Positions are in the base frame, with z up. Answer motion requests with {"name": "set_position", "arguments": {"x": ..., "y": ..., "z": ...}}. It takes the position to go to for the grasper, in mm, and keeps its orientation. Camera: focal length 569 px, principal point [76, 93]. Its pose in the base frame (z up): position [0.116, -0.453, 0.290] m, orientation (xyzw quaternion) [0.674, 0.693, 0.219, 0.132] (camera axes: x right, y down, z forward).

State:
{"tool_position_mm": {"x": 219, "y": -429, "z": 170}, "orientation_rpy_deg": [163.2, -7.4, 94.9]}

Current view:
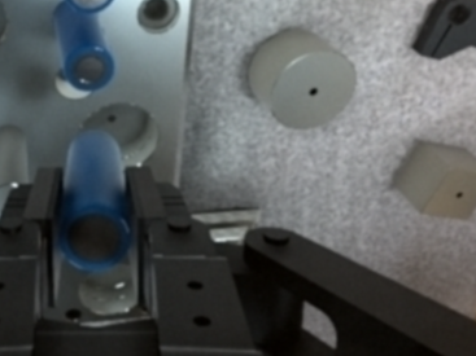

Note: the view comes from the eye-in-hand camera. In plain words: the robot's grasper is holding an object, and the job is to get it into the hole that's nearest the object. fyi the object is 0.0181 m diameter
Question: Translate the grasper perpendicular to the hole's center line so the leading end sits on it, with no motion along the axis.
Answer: {"name": "set_position", "arguments": {"x": 220, "y": -429, "z": 170}}
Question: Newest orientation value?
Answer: [163.2, -7.4, 94.9]
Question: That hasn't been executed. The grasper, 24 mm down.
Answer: {"name": "set_position", "arguments": {"x": 219, "y": -429, "z": 146}}
